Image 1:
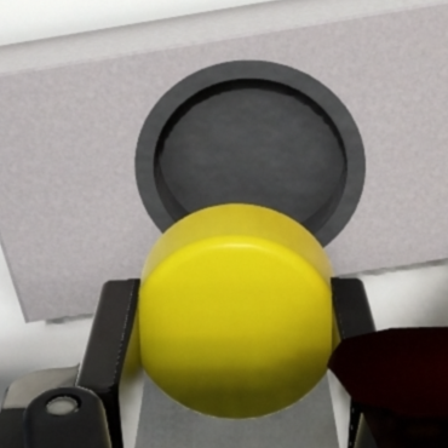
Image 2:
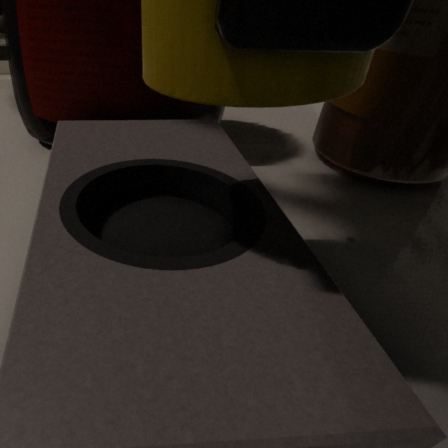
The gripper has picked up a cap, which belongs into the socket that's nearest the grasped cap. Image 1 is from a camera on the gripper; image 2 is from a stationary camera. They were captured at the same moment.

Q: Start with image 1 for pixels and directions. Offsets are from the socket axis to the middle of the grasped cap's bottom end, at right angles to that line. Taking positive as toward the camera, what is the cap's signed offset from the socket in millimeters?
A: -14.1 mm

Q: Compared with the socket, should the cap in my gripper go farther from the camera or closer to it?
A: It should go closer to the camera.

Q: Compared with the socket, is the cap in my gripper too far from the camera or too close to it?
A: It's too far from the camera.

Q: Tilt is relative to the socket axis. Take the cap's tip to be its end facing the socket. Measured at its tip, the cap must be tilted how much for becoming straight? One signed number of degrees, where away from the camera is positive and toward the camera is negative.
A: -4°

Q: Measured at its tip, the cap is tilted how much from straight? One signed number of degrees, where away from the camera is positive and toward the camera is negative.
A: +4°
